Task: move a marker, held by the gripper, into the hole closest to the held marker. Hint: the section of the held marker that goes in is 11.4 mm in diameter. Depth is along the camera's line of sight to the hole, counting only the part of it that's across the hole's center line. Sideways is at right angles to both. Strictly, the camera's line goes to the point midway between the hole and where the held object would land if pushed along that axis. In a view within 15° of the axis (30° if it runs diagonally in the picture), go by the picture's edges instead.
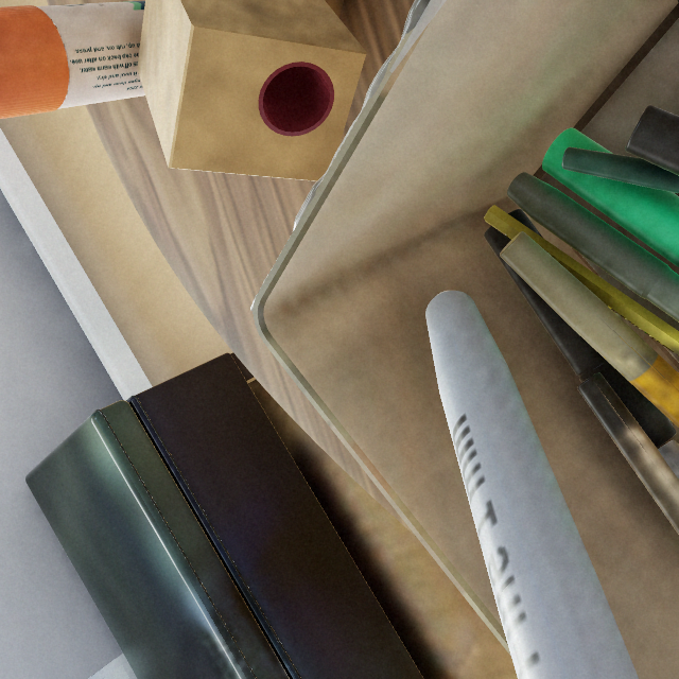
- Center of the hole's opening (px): (296, 100)
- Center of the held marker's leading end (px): (446, 301)
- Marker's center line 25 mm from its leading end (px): (479, 395)
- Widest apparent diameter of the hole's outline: 70 px
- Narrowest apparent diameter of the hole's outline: 62 px
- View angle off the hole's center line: 30°
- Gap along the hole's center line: 75.4 mm
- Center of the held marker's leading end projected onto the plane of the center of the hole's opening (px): (321, 106)
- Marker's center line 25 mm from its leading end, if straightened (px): (511, 402)

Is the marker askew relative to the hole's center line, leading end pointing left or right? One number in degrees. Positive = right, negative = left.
8

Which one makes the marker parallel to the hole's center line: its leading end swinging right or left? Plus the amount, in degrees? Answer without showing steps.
8° left

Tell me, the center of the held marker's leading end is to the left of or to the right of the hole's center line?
Right

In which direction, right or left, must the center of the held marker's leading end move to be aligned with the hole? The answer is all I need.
Left

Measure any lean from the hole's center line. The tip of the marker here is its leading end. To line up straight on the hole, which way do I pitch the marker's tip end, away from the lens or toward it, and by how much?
Toward the lens, 11°

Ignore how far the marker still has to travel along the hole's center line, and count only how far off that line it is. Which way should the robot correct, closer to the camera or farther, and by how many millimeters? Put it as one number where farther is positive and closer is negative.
-5.1 mm

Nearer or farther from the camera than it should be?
farther
